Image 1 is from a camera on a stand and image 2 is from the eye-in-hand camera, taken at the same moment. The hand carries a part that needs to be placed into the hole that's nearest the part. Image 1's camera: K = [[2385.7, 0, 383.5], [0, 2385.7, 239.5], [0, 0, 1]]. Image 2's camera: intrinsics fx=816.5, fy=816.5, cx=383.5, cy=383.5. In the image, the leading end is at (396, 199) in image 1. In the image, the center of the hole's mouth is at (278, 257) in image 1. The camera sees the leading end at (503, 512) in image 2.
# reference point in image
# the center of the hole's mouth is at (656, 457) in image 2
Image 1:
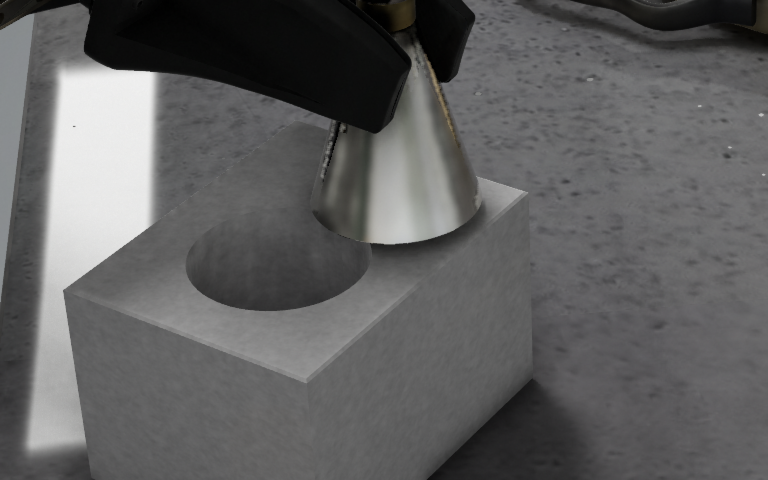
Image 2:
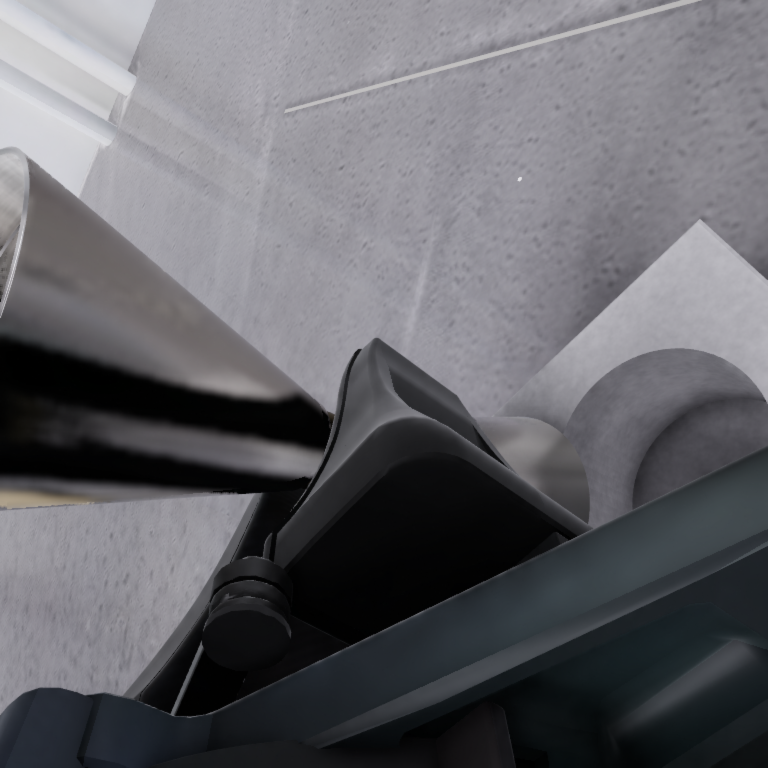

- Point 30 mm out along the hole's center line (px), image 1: (268, 148)
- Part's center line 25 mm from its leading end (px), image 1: (391, 108)
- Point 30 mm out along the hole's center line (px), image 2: (570, 409)
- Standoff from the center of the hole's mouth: 2.6 mm
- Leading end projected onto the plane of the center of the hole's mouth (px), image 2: (510, 514)
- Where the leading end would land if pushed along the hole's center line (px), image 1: (396, 208)
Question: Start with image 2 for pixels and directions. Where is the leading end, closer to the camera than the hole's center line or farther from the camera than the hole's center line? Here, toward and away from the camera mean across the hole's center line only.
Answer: Farther
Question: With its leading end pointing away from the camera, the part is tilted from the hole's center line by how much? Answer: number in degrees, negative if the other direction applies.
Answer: 0
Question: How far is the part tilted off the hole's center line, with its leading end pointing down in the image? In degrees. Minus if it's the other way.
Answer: -1
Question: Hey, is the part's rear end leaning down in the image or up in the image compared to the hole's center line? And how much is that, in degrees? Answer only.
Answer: 1° down
